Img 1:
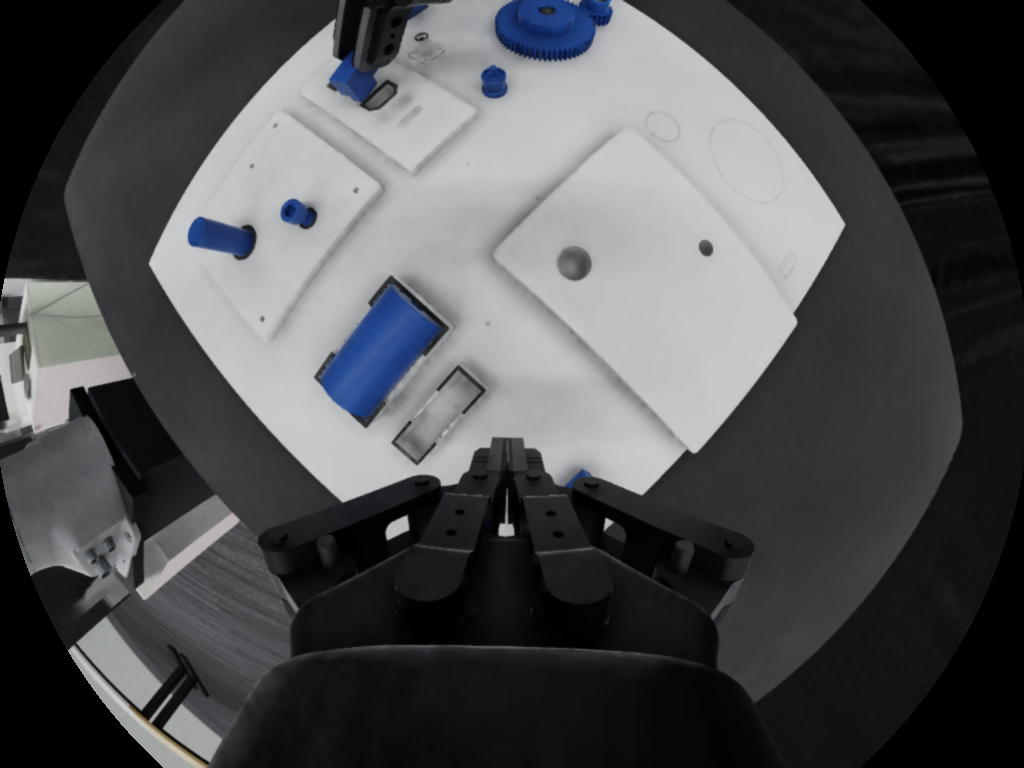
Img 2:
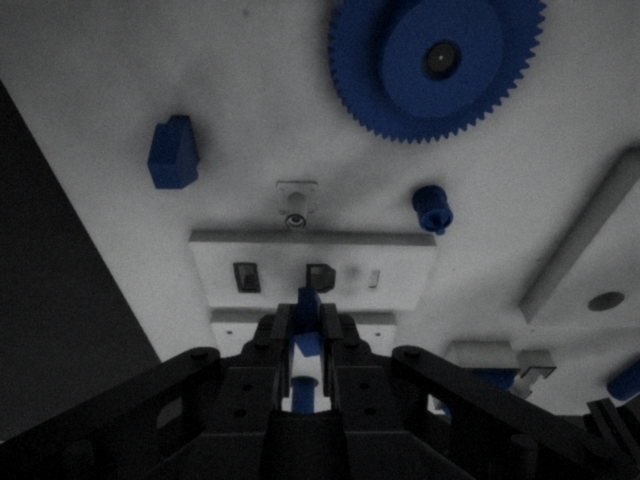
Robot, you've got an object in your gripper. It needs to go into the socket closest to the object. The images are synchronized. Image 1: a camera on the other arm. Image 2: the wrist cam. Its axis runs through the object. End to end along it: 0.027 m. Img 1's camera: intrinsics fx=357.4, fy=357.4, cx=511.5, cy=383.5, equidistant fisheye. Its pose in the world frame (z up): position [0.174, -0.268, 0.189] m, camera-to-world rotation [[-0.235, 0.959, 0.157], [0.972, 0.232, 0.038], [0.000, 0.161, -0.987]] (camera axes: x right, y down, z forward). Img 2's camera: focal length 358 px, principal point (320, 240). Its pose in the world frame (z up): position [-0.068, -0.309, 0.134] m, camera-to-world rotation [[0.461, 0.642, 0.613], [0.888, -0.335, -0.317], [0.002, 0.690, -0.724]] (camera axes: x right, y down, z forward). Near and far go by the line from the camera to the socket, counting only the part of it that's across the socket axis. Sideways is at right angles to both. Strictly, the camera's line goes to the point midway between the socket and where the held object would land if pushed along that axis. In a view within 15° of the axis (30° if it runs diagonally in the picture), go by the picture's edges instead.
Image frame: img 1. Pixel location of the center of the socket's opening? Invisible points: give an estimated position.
(380, 96)
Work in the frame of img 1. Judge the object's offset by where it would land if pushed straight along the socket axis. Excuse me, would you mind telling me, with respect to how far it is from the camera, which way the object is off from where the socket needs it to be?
Too far from the camera
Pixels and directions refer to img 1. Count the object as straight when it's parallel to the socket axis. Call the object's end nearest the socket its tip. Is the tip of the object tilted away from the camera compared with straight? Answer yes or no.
yes
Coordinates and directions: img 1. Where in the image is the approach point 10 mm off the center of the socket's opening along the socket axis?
(375, 87)
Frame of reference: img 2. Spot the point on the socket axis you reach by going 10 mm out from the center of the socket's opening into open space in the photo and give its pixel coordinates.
(320, 295)
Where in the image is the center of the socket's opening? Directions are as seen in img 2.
(320, 279)
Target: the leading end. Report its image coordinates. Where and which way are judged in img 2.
(310, 296)
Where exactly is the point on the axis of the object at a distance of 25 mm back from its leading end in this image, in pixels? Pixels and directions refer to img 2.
(311, 341)
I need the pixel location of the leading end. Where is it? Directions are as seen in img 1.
(366, 90)
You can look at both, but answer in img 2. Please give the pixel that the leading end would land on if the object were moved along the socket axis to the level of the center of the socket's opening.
(311, 283)
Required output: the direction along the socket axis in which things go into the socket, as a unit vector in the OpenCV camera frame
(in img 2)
[0.00, -0.69, 0.72]
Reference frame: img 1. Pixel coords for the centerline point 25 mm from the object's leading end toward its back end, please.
(349, 67)
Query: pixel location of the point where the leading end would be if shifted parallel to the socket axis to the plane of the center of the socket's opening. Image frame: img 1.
(370, 97)
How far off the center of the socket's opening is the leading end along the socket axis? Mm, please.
8.0 mm
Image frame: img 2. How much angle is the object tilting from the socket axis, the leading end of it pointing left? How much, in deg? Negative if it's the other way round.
1
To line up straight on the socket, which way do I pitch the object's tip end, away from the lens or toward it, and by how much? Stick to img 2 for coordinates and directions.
Away from the lens, 2°
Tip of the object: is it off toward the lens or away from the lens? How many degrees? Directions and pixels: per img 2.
Toward the lens, 2°
